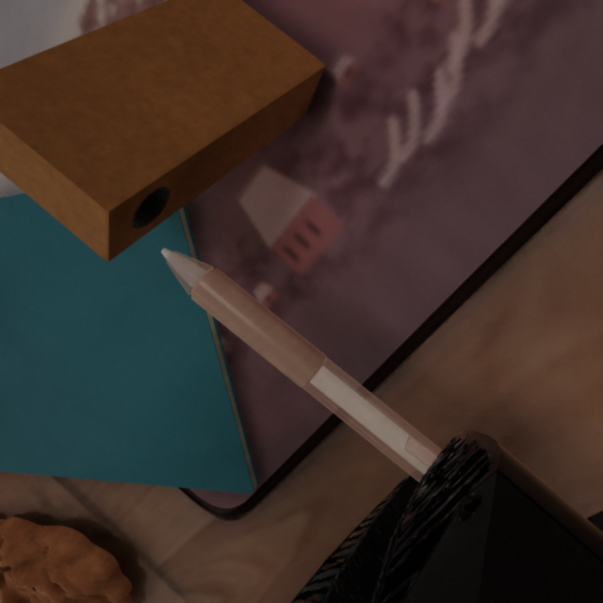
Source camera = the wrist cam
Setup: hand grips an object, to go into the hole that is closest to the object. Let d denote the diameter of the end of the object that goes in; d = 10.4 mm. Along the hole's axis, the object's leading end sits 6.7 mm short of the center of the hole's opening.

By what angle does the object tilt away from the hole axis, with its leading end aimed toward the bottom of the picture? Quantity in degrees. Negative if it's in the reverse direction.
1
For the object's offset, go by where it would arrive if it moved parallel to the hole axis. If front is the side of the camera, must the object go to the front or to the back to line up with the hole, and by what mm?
To the front, 7.1 mm.
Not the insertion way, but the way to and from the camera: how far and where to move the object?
7.1 mm closer to the camera
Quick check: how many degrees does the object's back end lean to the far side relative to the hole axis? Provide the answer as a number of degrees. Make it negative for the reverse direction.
1
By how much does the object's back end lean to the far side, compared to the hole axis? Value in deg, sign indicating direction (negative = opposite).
1
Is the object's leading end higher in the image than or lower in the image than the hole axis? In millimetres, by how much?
6.4 mm lower
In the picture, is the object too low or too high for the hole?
It's too low in the picture.
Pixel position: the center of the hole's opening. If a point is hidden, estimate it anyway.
(151,208)
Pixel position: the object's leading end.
(162,250)
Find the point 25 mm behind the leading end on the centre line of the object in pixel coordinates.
(236,309)
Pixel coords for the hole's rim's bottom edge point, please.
(136,225)
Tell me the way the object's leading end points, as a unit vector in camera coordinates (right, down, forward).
[-0.78, -0.62, 0.07]
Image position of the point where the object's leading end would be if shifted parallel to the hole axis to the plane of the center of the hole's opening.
(143,234)
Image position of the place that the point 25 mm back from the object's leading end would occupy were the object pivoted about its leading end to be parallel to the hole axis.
(235,310)
